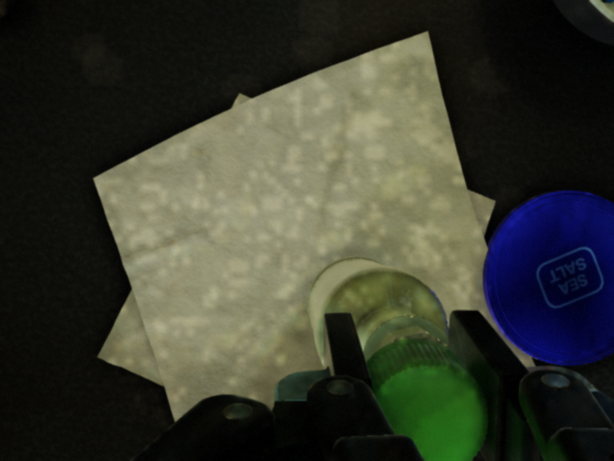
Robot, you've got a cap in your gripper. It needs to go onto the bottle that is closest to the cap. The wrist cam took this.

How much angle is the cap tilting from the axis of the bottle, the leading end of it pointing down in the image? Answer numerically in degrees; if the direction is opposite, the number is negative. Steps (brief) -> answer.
Leading end at x=412, y=394
10 mm back along its center line: x=421, y=412
If it were straight, that would be at x=422, y=405
The difference has a component of 7.3 px down in the image
At about 4.78 px/mm, that's 7.3 / 4.78 = 1.5 mm
Its rear end leans asin(1.5 / 10) = 9° that way, so its leading end points up in the image
Final answer: -9
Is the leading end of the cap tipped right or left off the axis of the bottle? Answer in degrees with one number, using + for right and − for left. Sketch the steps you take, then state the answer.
Leading end at x=412, y=394
10 mm back along its center line: x=421, y=412
If it were straight, that would be at x=422, y=405
The difference has a component of 0.2 px left
At about 4.74 px/mm, that's 0.2 / 4.74 = 0.0 mm
Its rear end leans asin(0.0 / 10) = 0° that way
Final answer: 0
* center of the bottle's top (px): x=418, y=373
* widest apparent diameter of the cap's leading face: 117 px
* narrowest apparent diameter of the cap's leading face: 110 px
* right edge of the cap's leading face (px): x=470, y=393
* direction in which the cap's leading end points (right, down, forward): [-0.04, -0.15, 0.99]
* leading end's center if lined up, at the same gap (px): x=440, y=395
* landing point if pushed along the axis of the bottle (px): x=394, y=372
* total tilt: 9 degrees
